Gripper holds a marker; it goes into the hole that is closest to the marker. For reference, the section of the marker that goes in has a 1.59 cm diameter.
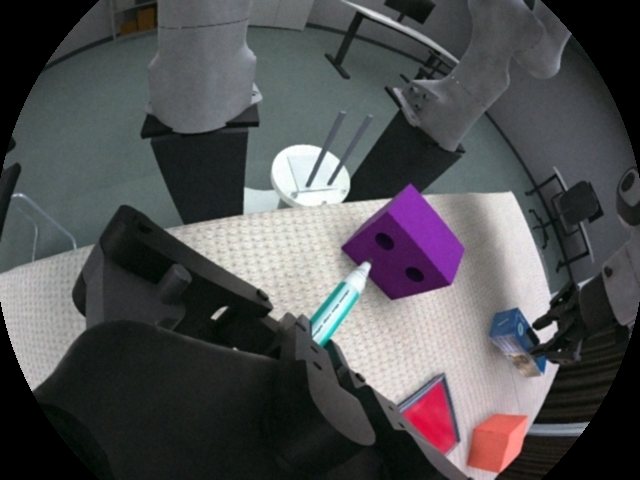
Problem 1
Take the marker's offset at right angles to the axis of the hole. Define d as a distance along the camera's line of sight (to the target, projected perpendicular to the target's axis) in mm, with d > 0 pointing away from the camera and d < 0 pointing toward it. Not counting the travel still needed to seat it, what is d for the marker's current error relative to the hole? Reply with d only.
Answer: -5
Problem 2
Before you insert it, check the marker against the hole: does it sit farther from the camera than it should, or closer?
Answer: Closer
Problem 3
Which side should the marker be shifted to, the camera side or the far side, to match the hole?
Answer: The far side, 5 mm.
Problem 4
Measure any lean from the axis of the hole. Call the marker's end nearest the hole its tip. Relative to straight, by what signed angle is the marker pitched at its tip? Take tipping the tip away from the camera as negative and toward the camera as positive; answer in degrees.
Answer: -10.1°
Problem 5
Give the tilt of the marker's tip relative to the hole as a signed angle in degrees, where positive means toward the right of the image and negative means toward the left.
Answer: -2.4°
